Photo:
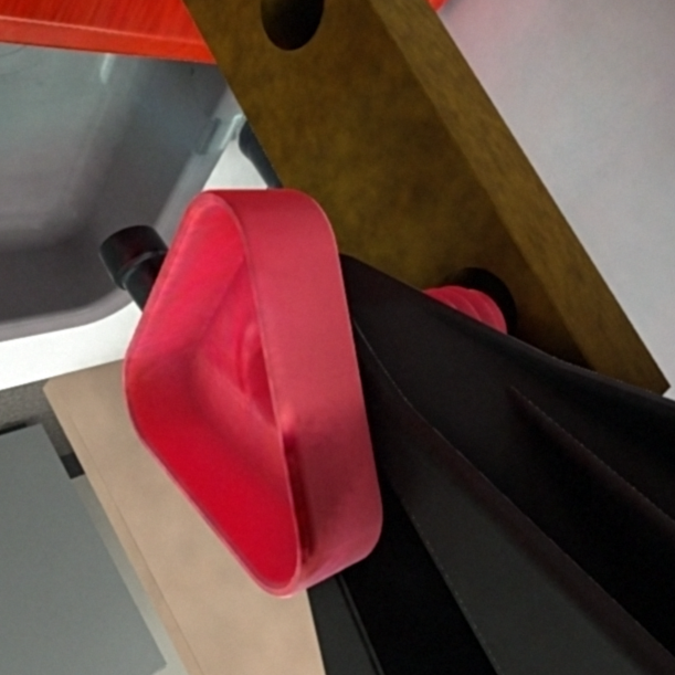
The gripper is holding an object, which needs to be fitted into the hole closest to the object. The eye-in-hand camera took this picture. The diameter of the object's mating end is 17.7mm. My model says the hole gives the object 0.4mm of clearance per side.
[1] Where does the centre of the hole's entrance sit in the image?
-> (472, 315)
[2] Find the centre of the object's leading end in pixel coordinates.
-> (476, 330)
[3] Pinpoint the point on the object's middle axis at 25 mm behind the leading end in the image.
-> (378, 354)
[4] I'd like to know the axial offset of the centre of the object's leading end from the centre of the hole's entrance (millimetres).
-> 3.3
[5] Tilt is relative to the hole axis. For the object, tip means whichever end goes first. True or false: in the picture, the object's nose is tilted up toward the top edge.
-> False
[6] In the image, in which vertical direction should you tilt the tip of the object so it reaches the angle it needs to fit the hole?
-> Up
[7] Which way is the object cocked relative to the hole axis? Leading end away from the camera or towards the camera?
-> Towards
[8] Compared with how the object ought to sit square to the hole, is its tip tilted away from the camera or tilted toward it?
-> Toward it
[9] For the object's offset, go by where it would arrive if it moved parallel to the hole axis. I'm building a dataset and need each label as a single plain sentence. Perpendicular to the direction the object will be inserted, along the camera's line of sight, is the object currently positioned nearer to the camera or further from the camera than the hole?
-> It is positioned nearer to the camera.
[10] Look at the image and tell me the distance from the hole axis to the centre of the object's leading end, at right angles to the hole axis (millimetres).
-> 3.4
